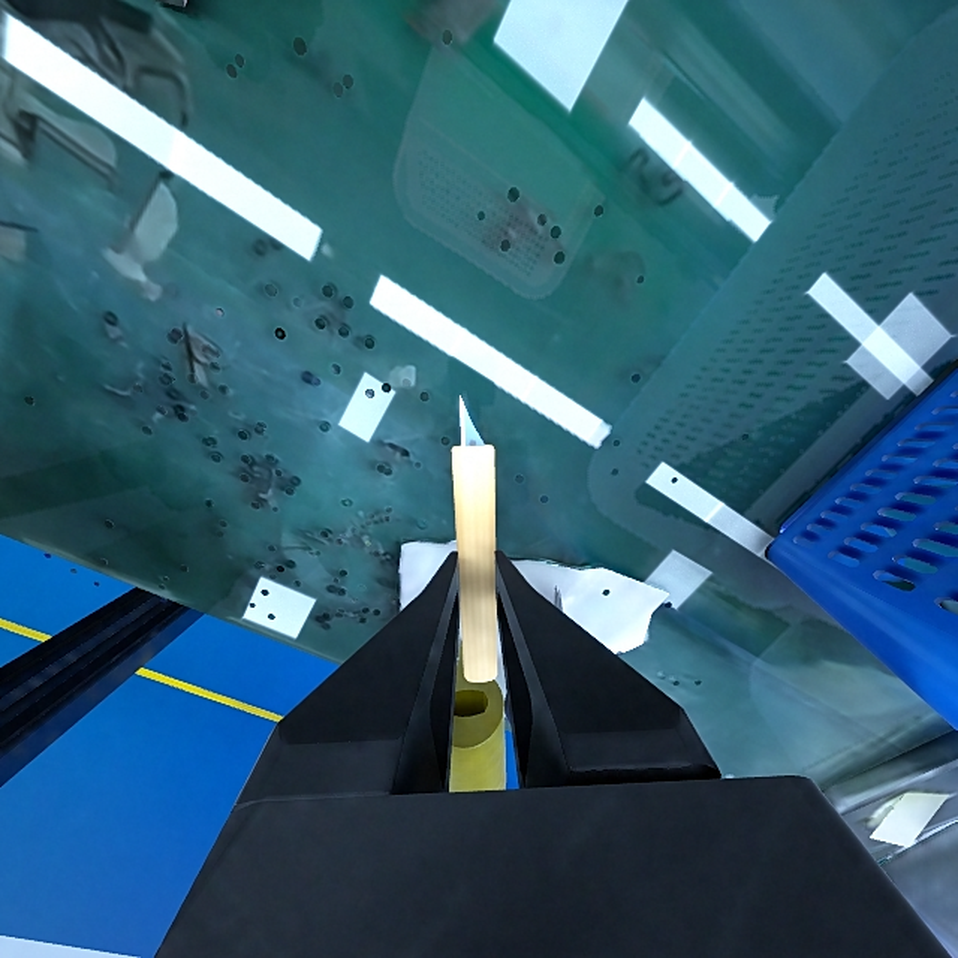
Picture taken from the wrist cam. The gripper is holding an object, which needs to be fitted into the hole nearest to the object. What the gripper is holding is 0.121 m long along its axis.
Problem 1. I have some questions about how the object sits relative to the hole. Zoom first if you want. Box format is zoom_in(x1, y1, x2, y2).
zoom_in(390, 550, 590, 750)
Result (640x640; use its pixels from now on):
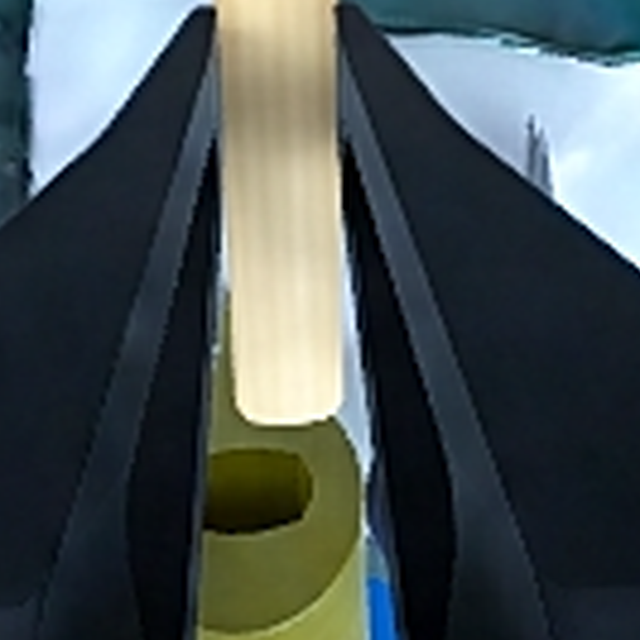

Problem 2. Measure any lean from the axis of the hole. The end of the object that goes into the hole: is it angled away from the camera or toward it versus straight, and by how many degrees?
Toward the camera, 5°

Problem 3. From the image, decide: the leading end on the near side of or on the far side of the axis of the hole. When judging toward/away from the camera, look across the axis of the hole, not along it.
near side

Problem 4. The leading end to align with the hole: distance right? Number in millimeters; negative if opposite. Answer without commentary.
-7.4

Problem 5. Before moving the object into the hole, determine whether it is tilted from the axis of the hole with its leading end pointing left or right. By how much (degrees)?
left, 2°

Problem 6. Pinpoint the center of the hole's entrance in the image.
[244, 489]

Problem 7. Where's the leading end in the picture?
[289, 407]

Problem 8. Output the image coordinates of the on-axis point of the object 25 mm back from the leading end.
[284, 256]

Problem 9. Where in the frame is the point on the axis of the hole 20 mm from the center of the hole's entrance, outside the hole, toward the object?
[235, 392]

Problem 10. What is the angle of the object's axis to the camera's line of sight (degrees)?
41°

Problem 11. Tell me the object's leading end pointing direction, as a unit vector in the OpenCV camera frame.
[0.03, 0.97, 0.23]

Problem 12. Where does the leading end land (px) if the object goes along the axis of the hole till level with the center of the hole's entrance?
[296, 506]

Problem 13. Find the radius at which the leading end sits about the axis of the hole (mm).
8.1 mm
